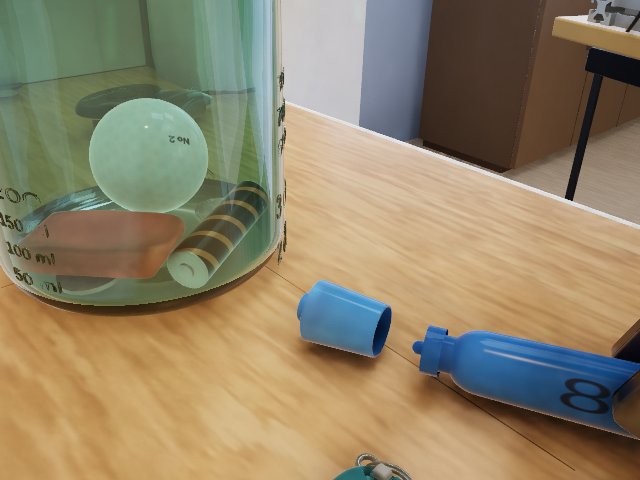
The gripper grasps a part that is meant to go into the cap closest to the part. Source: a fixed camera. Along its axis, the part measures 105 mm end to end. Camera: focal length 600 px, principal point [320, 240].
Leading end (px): [412, 345]
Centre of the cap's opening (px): [382, 331]
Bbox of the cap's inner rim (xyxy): [372, 307, 391, 355]
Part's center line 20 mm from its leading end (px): [487, 364]
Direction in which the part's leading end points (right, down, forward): [-0.93, -0.18, 0.31]
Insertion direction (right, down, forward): [-0.89, -0.24, 0.39]
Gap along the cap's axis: 9.5 mm
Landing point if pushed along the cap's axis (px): [379, 335]

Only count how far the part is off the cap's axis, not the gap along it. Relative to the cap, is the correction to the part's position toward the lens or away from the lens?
Away from the lens

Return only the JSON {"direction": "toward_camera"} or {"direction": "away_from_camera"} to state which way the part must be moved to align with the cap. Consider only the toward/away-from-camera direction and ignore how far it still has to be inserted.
{"direction": "away_from_camera"}

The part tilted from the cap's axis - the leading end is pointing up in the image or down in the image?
Down

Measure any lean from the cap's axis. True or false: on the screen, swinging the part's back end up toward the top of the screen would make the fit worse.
True

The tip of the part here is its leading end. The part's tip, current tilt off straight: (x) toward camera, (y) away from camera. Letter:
x

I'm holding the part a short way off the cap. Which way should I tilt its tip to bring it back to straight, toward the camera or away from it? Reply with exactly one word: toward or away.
away
